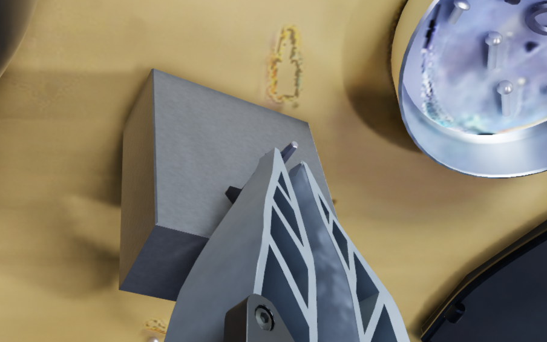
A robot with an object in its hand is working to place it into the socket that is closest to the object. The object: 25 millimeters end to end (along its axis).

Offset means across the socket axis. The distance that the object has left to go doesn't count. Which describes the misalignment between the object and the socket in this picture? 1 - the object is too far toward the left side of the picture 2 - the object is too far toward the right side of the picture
2
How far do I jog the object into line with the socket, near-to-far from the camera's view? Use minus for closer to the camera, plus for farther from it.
+3.0 mm
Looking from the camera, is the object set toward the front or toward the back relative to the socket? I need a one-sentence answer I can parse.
It is set toward the front.
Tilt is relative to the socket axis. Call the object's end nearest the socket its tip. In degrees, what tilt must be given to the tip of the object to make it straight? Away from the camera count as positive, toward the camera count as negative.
-9°
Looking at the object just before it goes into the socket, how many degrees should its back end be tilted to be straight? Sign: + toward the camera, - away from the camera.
-9°
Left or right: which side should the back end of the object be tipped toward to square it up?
Left
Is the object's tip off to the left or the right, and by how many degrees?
The left, 4°
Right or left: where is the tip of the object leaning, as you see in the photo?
left
